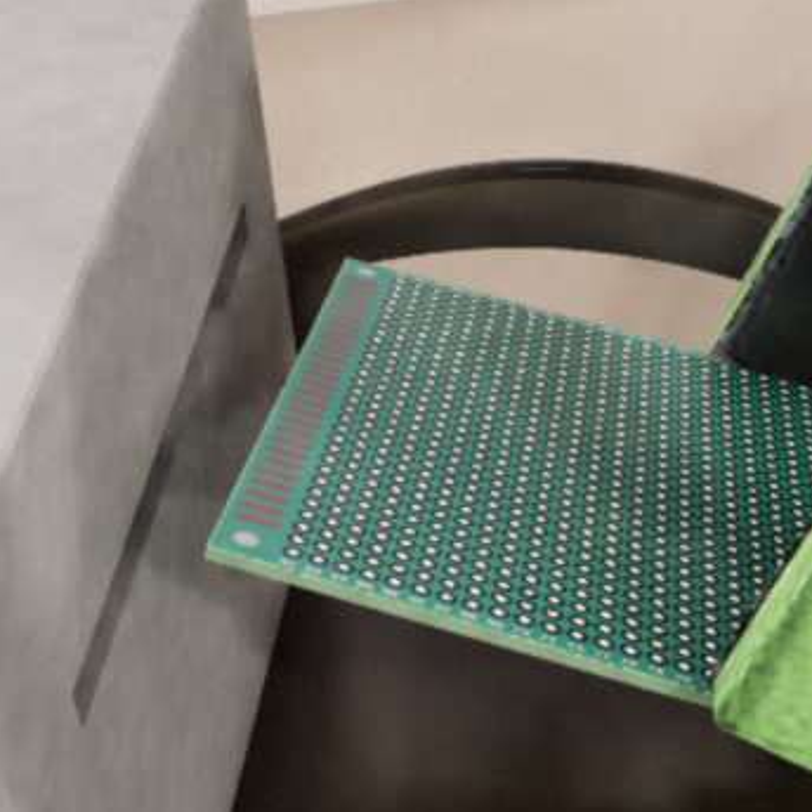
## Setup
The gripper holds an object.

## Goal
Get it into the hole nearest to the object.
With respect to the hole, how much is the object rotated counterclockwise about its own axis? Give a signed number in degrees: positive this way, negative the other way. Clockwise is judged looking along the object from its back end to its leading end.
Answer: -18.3
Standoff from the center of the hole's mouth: 1.4 cm

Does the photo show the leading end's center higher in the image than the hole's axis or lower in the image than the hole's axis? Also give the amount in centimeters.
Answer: Higher, 0.6 cm

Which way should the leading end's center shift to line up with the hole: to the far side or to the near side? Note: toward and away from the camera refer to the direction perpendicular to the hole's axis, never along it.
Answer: Far side

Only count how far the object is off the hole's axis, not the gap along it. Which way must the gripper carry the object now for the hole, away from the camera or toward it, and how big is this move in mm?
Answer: Away from the camera, 3 mm.
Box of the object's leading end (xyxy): [203, 257, 346, 558]
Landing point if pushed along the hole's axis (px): (168, 377)

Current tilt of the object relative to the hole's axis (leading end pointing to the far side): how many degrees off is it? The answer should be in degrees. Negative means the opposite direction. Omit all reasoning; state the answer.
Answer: -7.4
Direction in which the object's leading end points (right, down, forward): [-0.95, -0.27, 0.14]
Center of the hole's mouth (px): (173, 431)
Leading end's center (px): (286, 382)
